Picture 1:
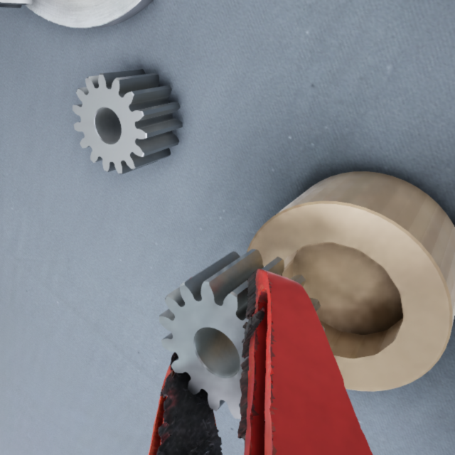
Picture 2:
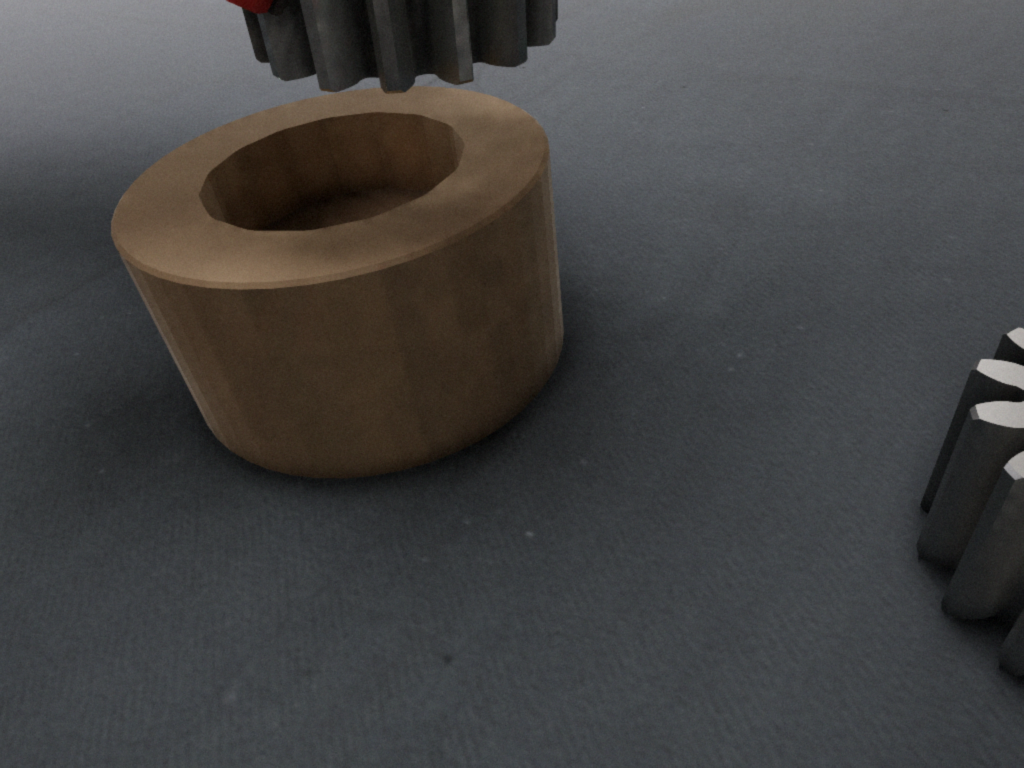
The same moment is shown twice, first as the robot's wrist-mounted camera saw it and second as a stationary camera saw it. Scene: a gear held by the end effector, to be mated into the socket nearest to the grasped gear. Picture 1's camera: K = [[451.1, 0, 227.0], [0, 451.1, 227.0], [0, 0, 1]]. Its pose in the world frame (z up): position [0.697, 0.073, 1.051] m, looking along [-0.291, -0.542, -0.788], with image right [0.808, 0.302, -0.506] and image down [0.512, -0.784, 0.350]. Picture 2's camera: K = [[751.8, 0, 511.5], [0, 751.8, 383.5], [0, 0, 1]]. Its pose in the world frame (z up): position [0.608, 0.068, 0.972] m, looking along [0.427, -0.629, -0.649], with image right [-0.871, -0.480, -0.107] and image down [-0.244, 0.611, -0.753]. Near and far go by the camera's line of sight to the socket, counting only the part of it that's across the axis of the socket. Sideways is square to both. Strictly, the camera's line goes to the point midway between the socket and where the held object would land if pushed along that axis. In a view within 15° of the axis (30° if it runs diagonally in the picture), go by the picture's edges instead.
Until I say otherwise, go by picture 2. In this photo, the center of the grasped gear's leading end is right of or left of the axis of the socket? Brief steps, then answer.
Leading end at x=408, y=35, socket at x=333, y=164
Gap along the axis ≈ 19.7 mm
Pushed straight in, it lands at x=433, y=166
Its miss has a component of 96.7 px right
Scale that way ≈ 6.24 px/mm
Offset = 96.7 / 6.24 = 15.5 mm
Final answer: right

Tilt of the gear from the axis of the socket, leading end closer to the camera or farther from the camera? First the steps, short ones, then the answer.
If it were straight, the gear would be seen about 75° from end-on
It's seen about 73° from end-on
Its back end leans 75 - 73 = 2° closer to the camera, so its leading end points farther from the camera
Final answer: farther

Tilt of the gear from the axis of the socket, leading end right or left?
left

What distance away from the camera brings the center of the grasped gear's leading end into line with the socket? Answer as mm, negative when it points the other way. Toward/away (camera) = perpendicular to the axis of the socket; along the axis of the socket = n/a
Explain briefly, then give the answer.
Picture 2: leading end at x=408, y=35, socket at x=333, y=164
Picture 1: leading end at x=262, y=310, socket at x=334, y=302
Let g be the gap along the axis, d the offset away from picture 2's camera, and s the offset to the right in picture 2
s ≈ 15.5 mm
In picture 2 it looks 14.7 mm out along the axis: 0.93 g + 0.38 d - 0.02 s = 14.7
In picture 1 it looks -17.0 mm across the axis (right is positive): 0.68 d - 0.73 s = -17.0
Solving: g = 19.6 mm, d = -8.4 mm
Final answer: +8.4
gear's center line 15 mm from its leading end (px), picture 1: x=236, y=334
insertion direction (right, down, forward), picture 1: [0.51, -0.35, 0.79]
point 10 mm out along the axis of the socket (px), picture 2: x=316, y=103
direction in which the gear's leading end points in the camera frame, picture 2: [0.05, 0.73, 0.68]
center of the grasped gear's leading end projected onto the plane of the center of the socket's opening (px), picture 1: x=287, y=283

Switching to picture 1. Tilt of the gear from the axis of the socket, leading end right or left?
right

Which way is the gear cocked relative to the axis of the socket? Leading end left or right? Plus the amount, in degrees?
4° right
